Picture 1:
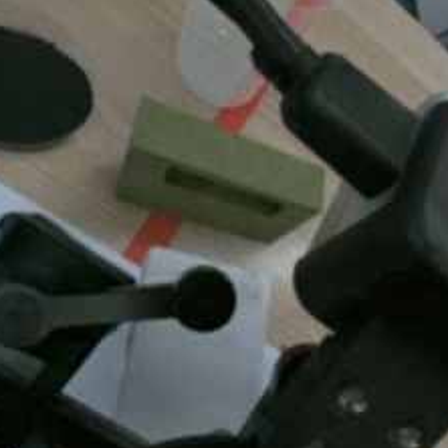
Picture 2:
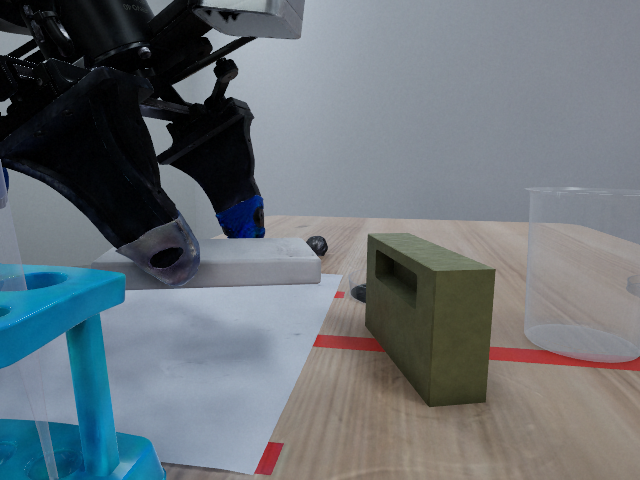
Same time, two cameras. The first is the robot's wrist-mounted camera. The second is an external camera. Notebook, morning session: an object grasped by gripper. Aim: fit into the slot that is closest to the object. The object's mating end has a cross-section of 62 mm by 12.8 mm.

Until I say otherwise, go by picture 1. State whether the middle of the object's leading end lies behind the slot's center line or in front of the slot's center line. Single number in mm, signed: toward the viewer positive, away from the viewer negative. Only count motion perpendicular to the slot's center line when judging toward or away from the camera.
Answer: 10.9
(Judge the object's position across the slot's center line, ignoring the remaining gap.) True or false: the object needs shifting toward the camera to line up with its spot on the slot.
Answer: False
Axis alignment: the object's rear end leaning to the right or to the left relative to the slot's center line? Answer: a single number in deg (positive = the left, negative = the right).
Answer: 0
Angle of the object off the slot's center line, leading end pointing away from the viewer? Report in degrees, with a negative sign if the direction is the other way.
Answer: 0
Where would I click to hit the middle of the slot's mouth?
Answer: [225, 194]
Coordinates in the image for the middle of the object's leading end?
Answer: [211, 262]
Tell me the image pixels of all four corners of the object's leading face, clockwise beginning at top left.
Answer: [151, 242], [272, 274], [261, 279], [146, 250]
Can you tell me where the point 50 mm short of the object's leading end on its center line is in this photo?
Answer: [195, 366]
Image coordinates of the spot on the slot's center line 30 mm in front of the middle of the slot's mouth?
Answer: [217, 244]
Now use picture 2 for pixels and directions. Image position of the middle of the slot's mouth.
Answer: [393, 275]
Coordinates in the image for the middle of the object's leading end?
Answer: [311, 258]
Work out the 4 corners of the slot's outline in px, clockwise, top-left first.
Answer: [376, 248], [417, 274], [415, 310], [375, 276]
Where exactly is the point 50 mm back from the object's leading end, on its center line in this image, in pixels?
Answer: [215, 260]
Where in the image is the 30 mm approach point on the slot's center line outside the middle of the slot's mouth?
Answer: [339, 277]
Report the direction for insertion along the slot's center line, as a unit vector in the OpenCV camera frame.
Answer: [0.98, -0.02, 0.17]
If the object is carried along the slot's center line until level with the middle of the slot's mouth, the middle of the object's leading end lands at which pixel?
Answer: [391, 256]
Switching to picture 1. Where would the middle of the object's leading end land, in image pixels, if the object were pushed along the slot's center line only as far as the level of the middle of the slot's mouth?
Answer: [223, 183]
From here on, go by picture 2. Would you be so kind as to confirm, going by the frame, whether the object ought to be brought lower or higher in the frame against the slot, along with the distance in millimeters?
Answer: Lower, 10.7 mm
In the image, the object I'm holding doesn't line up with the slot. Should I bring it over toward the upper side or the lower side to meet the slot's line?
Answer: lower
